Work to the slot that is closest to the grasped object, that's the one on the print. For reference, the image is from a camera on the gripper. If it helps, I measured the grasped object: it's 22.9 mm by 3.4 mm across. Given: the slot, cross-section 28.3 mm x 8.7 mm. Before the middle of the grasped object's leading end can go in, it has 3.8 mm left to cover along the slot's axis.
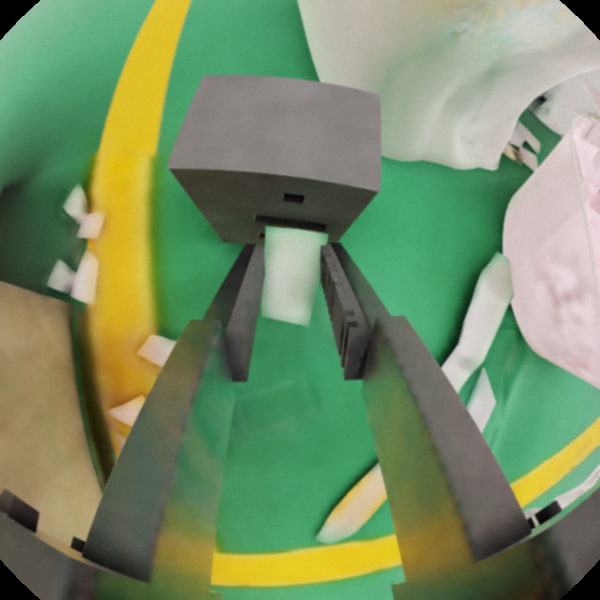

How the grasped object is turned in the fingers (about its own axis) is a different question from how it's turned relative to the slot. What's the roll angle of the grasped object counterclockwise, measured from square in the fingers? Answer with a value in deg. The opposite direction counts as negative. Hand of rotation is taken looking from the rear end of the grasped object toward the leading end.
7
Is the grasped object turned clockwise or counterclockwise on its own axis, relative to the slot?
counterclockwise
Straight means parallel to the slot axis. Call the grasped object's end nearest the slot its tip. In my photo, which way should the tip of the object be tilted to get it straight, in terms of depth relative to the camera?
Away from the camera
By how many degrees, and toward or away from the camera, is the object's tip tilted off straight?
12 degrees, toward the camera.
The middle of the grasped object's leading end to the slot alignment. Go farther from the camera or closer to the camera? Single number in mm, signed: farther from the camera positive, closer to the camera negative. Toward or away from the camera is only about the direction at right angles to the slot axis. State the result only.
4.8
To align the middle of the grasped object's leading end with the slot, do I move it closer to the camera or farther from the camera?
farther
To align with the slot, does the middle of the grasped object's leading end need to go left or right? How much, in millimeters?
2.9 mm left
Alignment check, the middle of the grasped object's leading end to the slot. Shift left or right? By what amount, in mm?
2.9 mm left
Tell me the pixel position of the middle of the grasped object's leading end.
x=297, y=229
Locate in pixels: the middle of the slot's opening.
x=290, y=222
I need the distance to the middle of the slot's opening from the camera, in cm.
10.6 cm
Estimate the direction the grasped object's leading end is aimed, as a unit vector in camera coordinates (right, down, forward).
[0.14, -0.98, -0.15]
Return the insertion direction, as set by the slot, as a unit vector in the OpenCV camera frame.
[0.12, -0.99, 0.06]
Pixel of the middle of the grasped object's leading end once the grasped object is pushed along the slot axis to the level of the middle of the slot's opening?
x=298, y=219
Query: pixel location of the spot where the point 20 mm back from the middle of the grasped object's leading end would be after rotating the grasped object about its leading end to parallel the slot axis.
x=290, y=283
